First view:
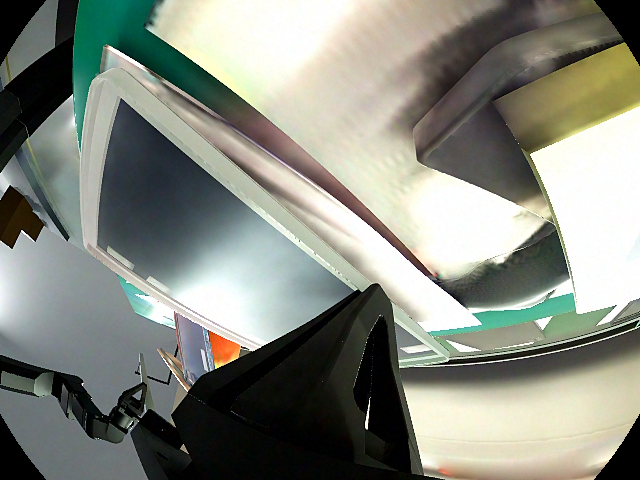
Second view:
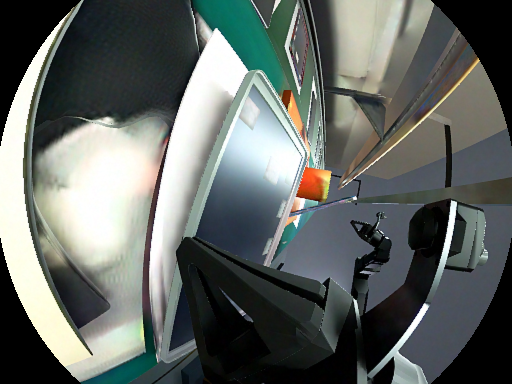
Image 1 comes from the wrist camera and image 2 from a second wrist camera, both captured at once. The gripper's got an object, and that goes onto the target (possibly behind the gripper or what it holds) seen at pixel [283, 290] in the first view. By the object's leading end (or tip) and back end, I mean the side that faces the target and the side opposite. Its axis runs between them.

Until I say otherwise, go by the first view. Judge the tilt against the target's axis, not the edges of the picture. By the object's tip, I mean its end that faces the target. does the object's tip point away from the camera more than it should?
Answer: yes
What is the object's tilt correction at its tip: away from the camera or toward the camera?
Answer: The tip needs 9° toward the camera.
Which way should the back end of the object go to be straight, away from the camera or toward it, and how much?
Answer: Away from the camera, 9 degrees.
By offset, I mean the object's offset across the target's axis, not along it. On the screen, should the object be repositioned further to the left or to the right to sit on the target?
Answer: It should be repositioned further to the right.
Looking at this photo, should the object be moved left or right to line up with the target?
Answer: It should be moved right.
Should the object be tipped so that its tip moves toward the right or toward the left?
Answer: Its tip should move toward the left.
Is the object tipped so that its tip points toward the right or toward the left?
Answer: Its tip points toward the right.
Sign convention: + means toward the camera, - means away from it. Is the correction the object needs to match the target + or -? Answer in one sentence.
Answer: The correction is -.
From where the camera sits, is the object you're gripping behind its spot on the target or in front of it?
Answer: In front
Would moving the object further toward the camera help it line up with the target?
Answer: No
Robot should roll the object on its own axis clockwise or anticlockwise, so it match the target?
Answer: anticlockwise
